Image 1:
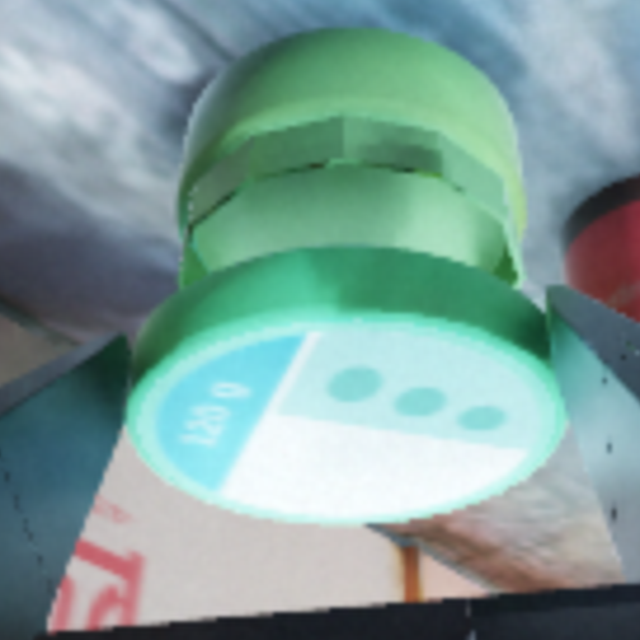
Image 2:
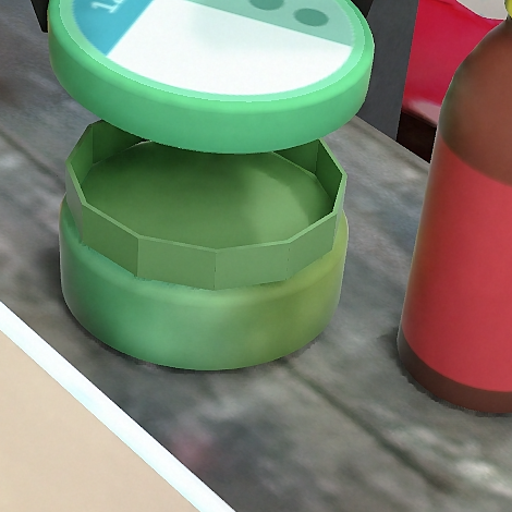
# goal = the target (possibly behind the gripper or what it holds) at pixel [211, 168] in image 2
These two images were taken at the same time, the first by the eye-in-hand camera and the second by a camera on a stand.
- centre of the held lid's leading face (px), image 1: [347, 367]
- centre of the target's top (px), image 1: [350, 281]
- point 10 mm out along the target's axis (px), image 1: [350, 315]
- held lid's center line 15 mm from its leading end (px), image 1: [347, 431]
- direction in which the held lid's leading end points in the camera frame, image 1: [-0.02, -0.74, 0.67]
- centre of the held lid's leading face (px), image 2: [213, 65]
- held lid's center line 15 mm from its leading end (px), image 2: [217, 19]
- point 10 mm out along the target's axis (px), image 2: [212, 140]
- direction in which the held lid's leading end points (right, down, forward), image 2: [-0.23, 0.72, 0.65]
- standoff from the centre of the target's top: 30.0 mm
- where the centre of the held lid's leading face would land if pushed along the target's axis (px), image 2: [209, 153]
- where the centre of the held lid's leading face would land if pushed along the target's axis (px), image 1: [348, 259]

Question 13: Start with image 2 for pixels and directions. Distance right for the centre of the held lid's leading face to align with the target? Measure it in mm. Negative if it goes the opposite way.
0.8

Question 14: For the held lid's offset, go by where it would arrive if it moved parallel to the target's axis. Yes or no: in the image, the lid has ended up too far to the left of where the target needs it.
Yes

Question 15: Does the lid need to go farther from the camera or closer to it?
Closer to the camera, by 8.2 mm.

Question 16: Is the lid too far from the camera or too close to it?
Too far from the camera, by 8.2 mm.

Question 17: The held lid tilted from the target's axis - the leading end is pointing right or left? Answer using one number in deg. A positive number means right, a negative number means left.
-1

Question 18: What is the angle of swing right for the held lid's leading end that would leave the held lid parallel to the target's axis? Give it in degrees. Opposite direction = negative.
1

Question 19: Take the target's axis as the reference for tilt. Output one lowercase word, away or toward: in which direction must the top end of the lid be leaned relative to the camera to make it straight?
away

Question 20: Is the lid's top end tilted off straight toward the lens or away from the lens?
Toward the lens, 3 degrees.

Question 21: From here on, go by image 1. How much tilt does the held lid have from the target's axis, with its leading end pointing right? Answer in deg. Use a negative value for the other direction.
-1

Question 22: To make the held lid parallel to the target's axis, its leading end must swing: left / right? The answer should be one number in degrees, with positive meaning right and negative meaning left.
1
